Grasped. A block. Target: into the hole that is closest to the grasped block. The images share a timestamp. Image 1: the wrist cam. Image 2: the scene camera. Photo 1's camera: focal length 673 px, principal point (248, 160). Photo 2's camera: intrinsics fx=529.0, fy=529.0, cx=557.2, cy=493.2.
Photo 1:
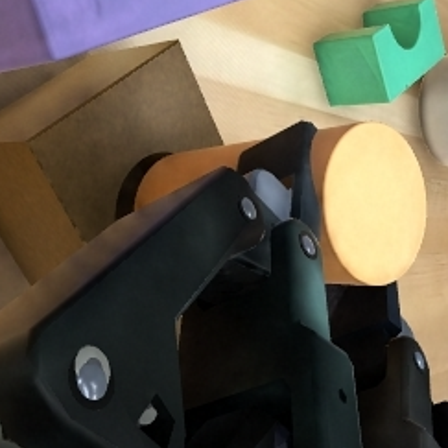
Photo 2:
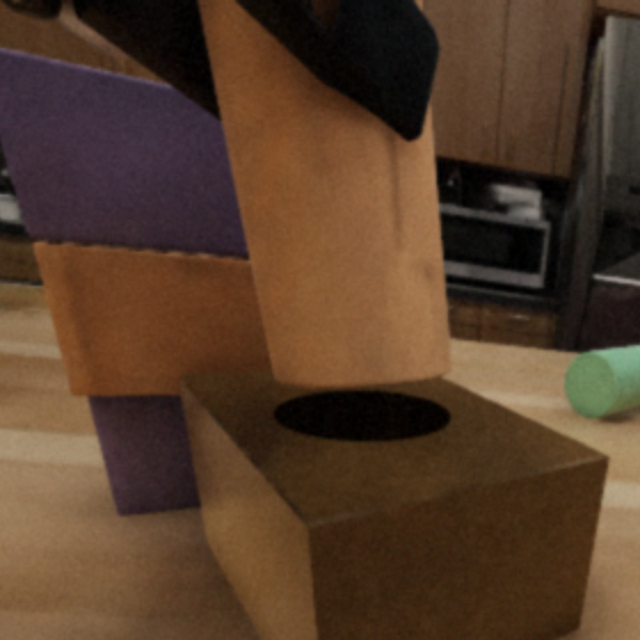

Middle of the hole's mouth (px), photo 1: (164, 212)
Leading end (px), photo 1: (185, 212)
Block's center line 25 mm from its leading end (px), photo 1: (237, 210)
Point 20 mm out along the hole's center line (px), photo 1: (208, 214)
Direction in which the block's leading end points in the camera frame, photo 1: [-0.66, 0.09, 0.74]
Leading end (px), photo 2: (367, 373)
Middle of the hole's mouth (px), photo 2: (366, 412)
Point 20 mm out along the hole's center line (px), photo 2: (364, 325)
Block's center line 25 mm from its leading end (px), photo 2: (351, 254)
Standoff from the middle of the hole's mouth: 9 mm
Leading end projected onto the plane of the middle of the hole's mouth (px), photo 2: (369, 412)
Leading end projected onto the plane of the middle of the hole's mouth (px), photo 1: (165, 211)
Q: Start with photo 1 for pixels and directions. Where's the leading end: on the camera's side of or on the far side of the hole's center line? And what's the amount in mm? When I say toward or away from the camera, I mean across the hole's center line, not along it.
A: 0 mm
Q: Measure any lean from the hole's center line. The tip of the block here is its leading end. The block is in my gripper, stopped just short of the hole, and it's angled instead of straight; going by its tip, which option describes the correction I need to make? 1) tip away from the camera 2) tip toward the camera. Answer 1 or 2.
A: 2
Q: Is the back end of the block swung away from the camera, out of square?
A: No
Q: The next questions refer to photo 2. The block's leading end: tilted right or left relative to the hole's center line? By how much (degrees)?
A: 6.0° right
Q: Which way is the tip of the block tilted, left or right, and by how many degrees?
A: Right, 6.0 degrees
